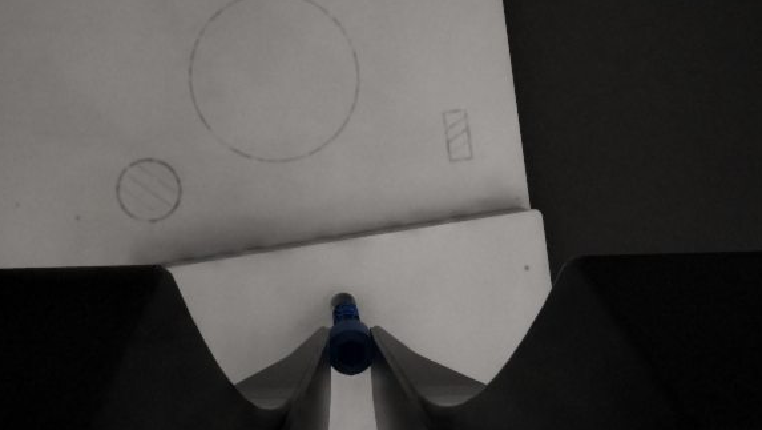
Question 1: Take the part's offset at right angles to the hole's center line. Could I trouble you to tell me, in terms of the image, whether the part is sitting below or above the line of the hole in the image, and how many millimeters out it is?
Above, 1.1 mm

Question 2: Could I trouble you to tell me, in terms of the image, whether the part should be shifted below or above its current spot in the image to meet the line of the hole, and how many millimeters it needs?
Below, 1.1 mm

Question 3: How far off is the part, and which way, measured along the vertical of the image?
1.1 mm toward the top

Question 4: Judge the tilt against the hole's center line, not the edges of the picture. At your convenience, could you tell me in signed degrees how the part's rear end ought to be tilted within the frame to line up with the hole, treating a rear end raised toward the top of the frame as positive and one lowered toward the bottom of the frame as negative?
+7°

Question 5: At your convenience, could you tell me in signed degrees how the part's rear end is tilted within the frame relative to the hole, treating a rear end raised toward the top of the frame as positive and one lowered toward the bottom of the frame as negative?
-7°

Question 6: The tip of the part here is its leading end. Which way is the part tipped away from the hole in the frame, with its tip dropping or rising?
rising
